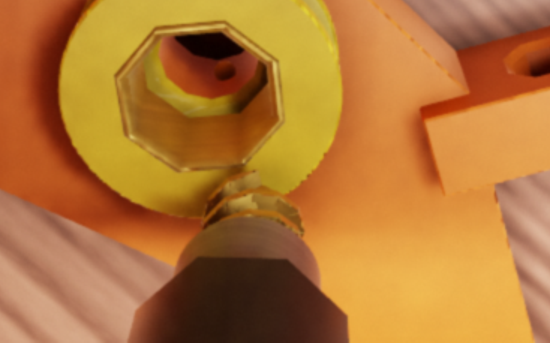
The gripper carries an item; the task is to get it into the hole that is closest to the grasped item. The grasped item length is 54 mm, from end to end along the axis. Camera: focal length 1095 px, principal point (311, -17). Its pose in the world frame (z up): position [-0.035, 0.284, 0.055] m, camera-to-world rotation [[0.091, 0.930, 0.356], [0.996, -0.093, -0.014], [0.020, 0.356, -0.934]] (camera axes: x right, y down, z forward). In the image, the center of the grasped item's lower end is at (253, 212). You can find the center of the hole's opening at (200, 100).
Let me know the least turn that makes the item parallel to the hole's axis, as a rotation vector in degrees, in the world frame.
[0, 4, 0]
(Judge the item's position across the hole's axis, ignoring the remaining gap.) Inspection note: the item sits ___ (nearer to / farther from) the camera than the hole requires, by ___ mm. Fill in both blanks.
Farther from, 14 mm
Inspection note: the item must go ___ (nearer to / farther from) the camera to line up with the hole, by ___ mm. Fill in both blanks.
Nearer to, 14 mm
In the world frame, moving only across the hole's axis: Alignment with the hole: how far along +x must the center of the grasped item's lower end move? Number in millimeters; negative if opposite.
-15
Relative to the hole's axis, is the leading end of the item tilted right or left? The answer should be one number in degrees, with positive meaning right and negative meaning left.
1
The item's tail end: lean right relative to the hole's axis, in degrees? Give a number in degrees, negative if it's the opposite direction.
-1
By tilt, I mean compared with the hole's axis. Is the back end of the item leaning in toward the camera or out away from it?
toward
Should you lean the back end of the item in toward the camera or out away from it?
away
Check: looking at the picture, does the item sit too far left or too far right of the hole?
Too far right
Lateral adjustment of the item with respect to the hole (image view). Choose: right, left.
Left
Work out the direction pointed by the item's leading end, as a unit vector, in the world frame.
[0.08, 0.01, -1.00]
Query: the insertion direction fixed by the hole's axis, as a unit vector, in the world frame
[0.00, 0.00, -1.00]
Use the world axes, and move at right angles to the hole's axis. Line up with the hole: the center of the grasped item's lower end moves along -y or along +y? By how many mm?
-y, 5 mm
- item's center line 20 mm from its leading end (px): (245, 304)
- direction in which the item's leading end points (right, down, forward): [-0.01, -0.28, 0.96]
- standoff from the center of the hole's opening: 2 mm
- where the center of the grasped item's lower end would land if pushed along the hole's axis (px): (254, 203)
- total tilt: 4°
